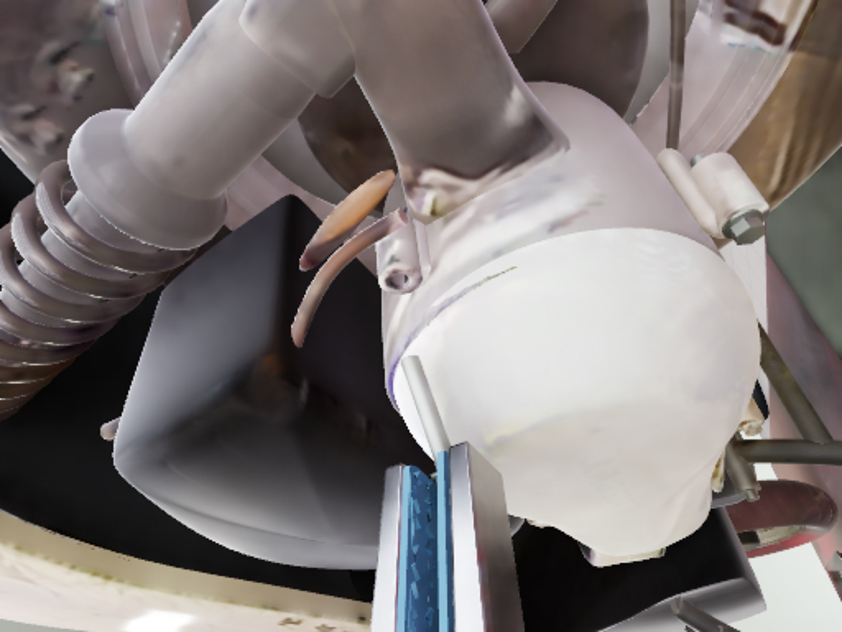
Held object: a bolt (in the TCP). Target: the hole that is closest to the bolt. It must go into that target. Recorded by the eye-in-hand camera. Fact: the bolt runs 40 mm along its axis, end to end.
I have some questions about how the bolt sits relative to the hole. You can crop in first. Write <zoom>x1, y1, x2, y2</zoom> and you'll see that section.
<zoom>280, 210, 530, 460</zoom>
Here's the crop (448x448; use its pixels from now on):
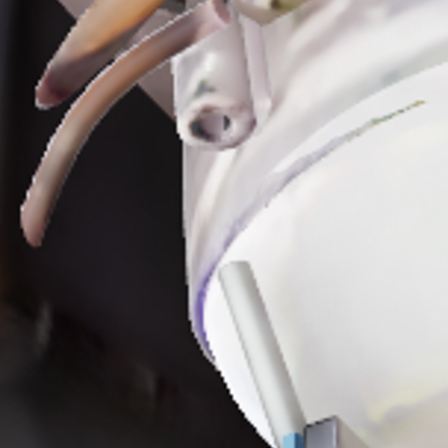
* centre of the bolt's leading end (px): (232, 265)
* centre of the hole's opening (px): (217, 127)
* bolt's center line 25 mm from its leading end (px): (282, 409)
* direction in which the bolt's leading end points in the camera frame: [-0.33, -0.89, 0.33]
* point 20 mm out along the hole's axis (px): (224, 214)
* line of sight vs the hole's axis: 49 deg
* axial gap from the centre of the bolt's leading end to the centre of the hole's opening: 30 mm
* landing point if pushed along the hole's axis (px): (220, 129)
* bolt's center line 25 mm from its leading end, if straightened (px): (243, 405)

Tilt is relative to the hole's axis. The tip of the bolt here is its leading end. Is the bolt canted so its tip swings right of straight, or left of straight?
Left

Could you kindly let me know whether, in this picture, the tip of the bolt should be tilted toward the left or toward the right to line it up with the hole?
The tip should be tilted toward the right.

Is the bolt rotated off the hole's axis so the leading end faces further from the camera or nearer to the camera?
nearer

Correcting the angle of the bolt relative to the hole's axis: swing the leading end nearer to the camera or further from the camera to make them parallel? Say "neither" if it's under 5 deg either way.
further

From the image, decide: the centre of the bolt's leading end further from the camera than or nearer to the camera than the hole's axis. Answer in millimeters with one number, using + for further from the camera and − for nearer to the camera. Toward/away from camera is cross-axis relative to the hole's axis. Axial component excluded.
1

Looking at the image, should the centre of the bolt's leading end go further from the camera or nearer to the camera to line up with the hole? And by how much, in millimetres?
nearer, 1 mm
